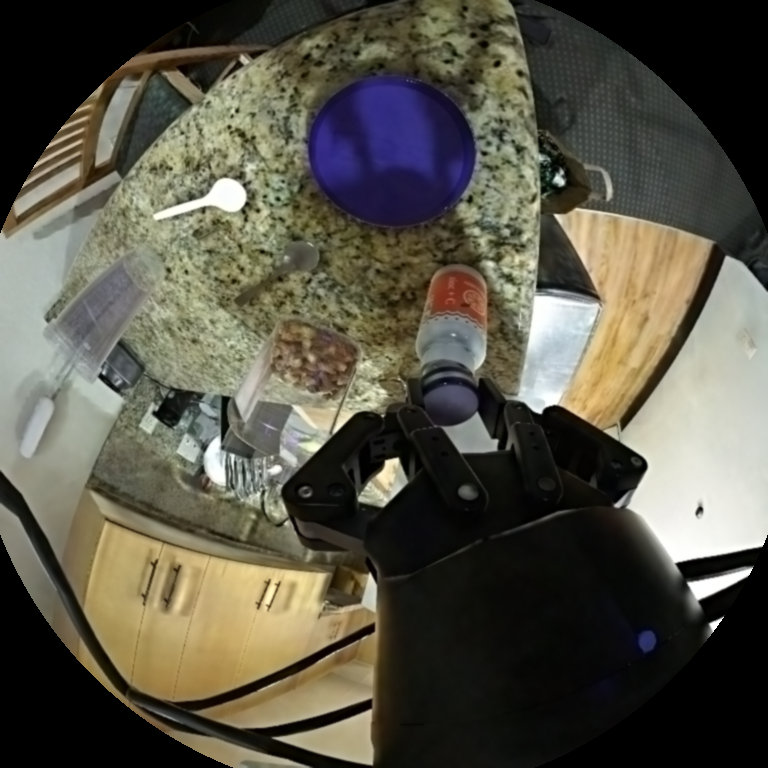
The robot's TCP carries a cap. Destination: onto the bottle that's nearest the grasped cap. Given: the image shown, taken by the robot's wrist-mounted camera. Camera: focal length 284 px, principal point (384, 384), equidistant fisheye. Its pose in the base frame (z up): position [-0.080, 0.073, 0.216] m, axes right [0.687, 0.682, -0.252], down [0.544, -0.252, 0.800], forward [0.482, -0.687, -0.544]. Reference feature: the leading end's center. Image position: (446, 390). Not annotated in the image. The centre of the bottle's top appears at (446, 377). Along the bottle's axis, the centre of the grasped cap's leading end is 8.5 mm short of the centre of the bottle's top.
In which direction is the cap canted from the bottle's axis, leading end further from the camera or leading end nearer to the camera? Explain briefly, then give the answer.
Leading end at (446, 390)
10 mm back along its center line: (448, 401)
If it were straight, that would be at (444, 403)
The difference has a component of 1.9 px nearer to the camera
At about 0.87 px/mm, that's 1.9 / 0.87 = 2.2 mm
Its rear end leans asin(2.2 / 10) = 13° that way, so its leading end points further from the camera
So: Further
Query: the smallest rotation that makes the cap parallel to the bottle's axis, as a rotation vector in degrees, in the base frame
[18, 1, 0]
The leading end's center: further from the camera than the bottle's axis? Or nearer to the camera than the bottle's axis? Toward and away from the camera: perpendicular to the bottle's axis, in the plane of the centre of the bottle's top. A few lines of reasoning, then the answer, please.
Leading end at (446, 390), bottle at (446, 377)
Gap along the axis ≈ 8.5 mm
Pushed straight on, it lands at (447, 379)
Its miss has a component of 1.9 px further from the camera
Scale that way ≈ 0.92 px/mm
Offset = 1.9 / 0.92 = 2.1 mm
So: Further
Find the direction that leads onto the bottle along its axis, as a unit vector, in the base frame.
[0.00, 0.00, -1.00]
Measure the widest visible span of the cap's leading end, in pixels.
62
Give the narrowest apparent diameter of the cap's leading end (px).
45
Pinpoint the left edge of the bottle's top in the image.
(419, 373)
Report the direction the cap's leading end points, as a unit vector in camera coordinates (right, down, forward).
[0.04, -0.67, 0.74]
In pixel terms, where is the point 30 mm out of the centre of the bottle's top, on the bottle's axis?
(439, 417)
